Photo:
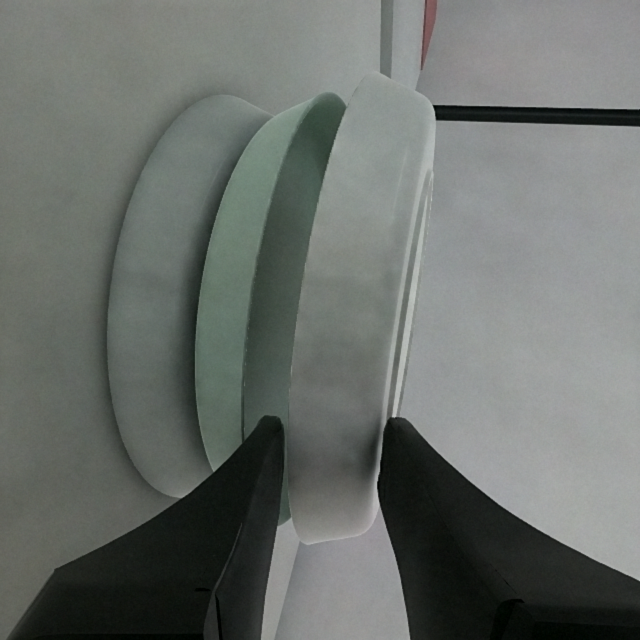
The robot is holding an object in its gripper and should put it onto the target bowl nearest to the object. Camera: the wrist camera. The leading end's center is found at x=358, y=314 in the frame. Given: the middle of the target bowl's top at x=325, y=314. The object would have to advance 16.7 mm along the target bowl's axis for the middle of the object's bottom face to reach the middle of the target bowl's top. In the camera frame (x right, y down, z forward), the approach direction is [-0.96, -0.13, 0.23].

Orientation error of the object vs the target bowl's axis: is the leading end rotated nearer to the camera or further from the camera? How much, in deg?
Further, 1°
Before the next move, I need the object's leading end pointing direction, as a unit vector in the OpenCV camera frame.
[-0.96, -0.15, 0.24]
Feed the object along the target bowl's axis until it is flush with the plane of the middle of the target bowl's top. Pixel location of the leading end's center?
x=322, y=309
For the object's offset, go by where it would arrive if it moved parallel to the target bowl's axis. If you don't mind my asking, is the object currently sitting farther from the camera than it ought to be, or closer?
closer
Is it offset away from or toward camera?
Toward
